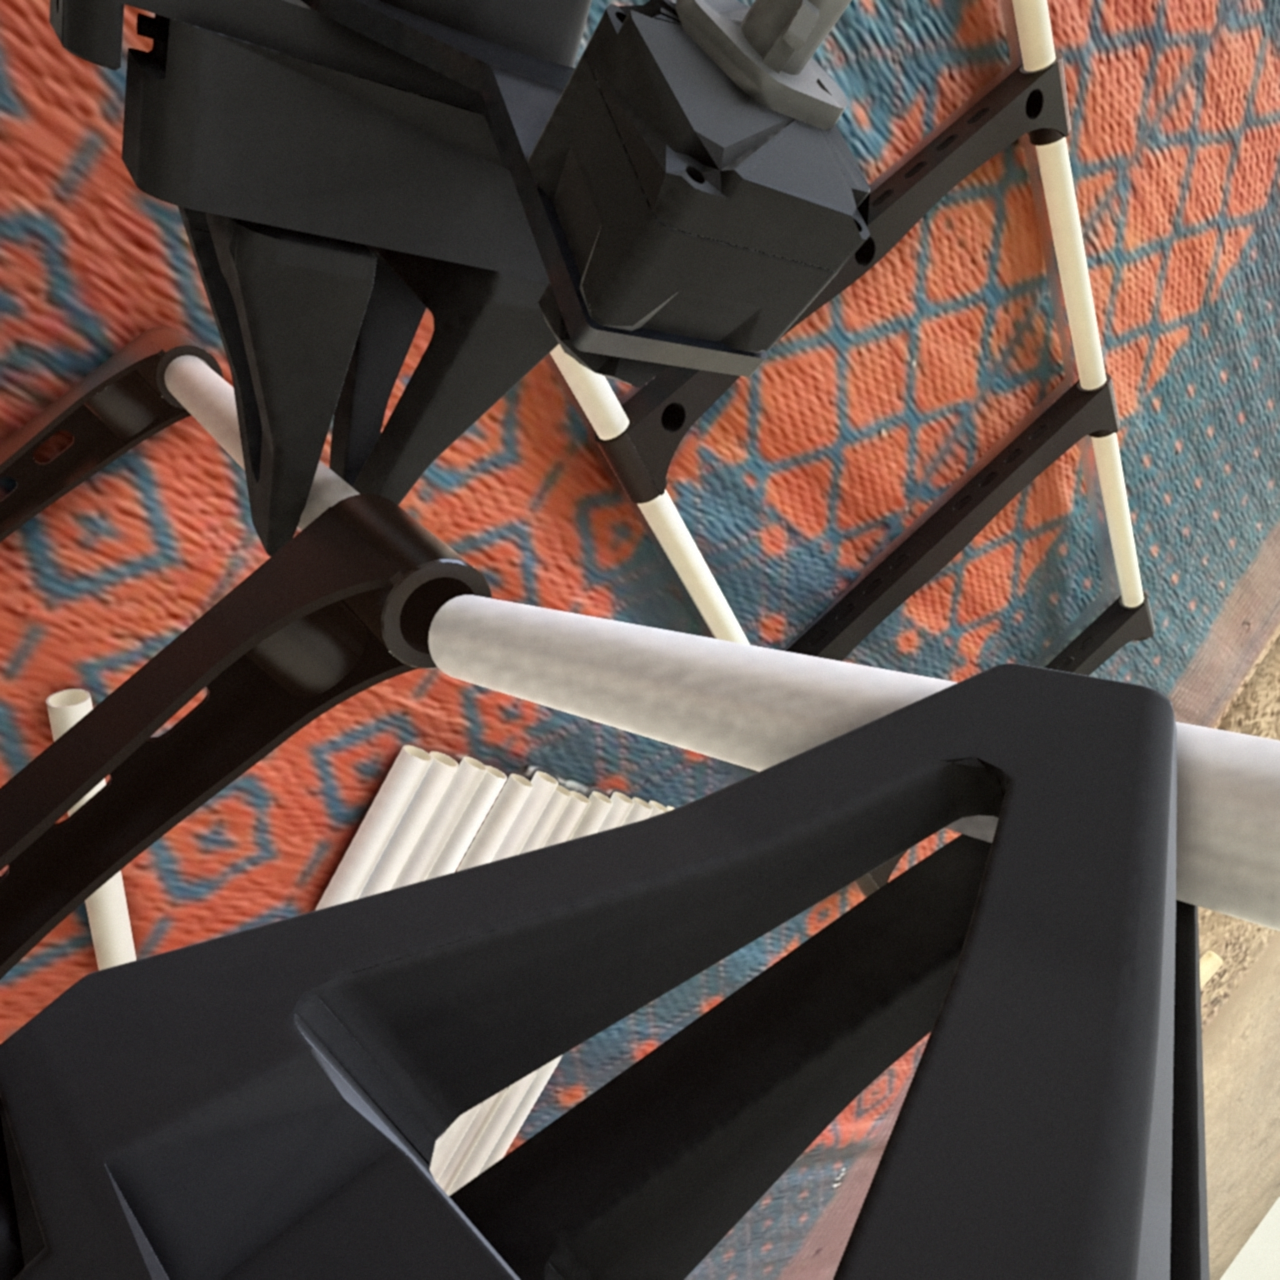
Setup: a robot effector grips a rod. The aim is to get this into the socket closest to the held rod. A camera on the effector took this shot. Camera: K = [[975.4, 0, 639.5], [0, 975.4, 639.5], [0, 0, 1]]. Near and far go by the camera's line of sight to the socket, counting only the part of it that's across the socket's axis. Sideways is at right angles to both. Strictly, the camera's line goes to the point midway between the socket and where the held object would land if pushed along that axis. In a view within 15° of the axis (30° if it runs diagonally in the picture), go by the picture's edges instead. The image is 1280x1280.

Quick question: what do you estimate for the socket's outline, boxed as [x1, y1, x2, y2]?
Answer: [400, 576, 476, 653]
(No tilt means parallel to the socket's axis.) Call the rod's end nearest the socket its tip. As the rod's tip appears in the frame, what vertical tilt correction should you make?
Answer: Tip tilted up
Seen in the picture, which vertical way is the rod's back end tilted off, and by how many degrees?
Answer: Up, 15°
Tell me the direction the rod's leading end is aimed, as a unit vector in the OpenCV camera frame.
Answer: [-0.66, -0.13, 0.74]
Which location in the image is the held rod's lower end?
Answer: [466, 637]
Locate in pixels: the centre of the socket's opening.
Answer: [439, 615]
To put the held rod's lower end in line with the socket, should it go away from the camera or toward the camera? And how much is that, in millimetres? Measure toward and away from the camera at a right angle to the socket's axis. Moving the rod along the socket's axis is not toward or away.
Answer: 1.5 mm toward
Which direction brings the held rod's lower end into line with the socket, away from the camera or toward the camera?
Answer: toward
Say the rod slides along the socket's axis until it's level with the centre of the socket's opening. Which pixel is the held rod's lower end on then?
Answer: [447, 619]
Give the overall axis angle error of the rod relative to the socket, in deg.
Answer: 16
